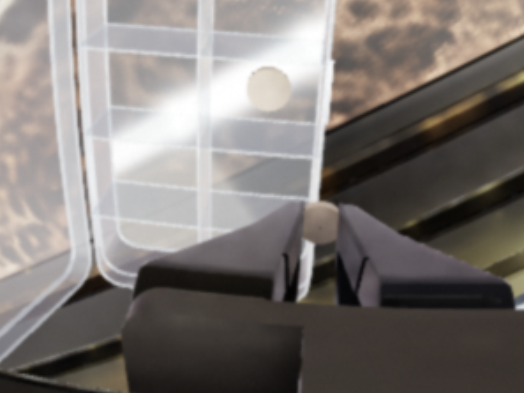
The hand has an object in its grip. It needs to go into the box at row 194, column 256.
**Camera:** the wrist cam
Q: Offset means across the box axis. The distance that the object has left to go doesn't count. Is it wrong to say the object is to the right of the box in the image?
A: No

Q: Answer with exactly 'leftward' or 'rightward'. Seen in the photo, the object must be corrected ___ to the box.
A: leftward

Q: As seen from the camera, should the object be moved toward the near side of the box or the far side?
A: near

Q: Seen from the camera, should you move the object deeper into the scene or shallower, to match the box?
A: Shallower

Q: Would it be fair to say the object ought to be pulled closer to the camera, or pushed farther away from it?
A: pulled
